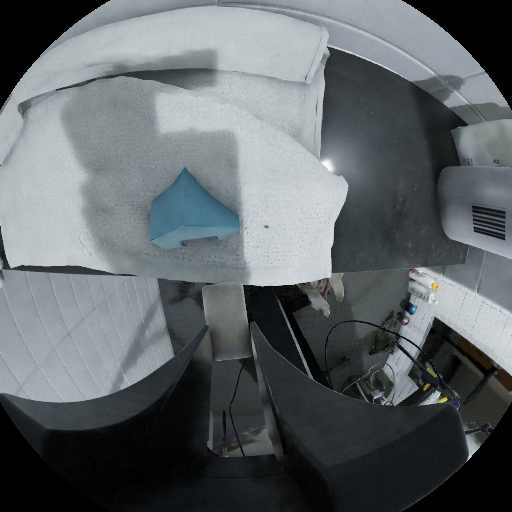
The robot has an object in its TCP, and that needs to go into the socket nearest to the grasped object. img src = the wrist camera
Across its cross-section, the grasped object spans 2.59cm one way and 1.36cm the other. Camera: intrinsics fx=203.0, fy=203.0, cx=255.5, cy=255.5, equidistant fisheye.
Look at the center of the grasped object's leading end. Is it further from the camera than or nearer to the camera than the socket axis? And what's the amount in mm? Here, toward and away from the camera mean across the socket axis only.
Hard to tell from this view: somewhere between 8.0 mm nearer and 3.0 mm further. A closer look or another angle would help.

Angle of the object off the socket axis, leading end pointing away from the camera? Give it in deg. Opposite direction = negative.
+3

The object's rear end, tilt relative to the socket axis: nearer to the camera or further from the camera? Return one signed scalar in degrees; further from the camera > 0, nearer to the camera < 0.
-3
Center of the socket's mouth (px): [198, 241]
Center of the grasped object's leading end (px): [222, 283]
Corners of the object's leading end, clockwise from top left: [201, 285], [241, 280], [241, 282], [205, 287]
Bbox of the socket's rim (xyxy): [176, 235, 220, 246]
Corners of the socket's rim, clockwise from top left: [176, 241], [217, 235], [220, 241], [183, 246]
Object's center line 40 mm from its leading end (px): [231, 346]
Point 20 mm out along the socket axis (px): [201, 270]
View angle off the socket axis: 74°
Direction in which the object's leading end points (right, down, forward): [-0.15, -0.96, 0.22]
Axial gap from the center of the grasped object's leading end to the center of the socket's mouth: 30.4 mm
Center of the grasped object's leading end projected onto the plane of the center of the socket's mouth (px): [217, 237]
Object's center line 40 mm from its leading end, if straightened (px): [230, 345]
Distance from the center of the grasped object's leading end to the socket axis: 13.8 mm
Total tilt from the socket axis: 3°
